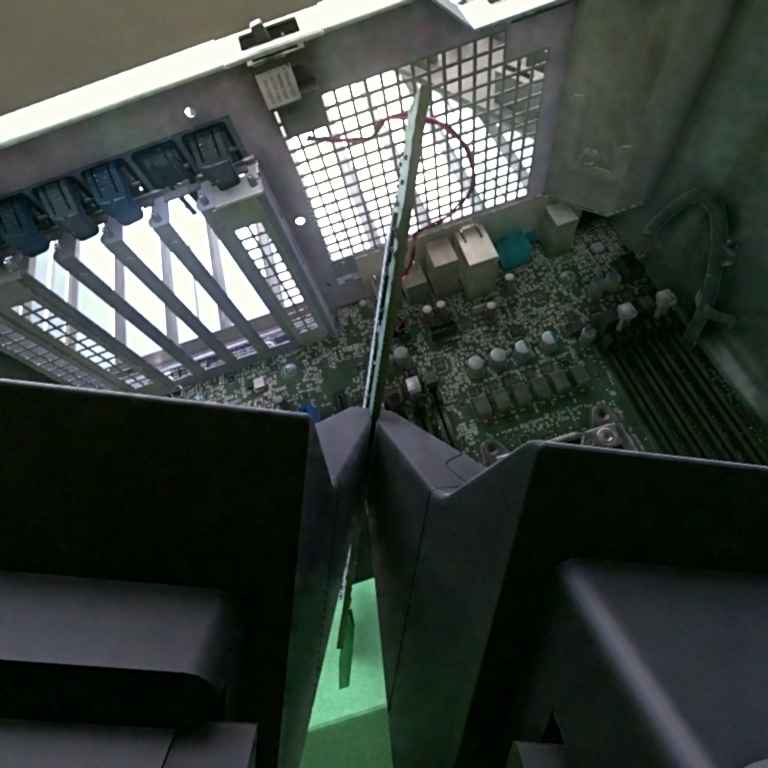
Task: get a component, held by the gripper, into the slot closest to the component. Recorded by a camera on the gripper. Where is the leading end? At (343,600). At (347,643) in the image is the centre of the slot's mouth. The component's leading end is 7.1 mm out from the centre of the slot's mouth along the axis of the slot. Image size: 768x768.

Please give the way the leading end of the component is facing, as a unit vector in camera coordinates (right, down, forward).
[-0.14, 0.89, 0.44]
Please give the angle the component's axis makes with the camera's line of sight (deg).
38
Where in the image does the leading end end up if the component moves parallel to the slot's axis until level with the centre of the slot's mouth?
(351,620)
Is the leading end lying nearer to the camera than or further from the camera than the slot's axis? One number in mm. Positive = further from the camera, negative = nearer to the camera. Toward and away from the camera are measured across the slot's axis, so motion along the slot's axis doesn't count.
9
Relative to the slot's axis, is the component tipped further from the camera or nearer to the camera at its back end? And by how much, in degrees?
27° nearer
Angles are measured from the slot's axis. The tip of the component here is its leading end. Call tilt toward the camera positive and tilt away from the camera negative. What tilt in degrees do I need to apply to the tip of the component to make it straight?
+27°
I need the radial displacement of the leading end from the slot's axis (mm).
10
